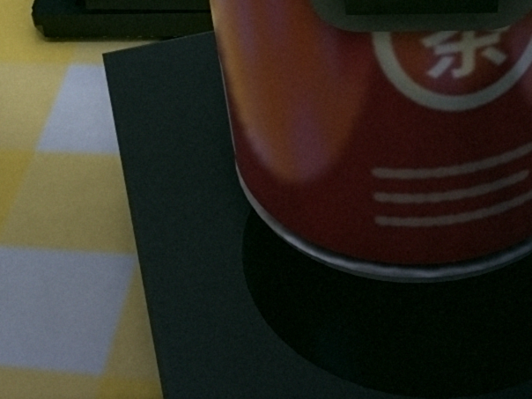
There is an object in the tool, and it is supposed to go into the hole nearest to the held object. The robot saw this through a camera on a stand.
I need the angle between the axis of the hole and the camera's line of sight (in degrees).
41 degrees
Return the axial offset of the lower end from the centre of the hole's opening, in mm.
7.8 mm
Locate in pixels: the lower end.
(409,150)
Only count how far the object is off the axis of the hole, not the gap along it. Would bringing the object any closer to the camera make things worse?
No
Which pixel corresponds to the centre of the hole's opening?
(421,244)
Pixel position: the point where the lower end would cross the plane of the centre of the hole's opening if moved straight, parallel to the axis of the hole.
(409,187)
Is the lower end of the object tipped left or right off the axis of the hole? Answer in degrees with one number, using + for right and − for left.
1
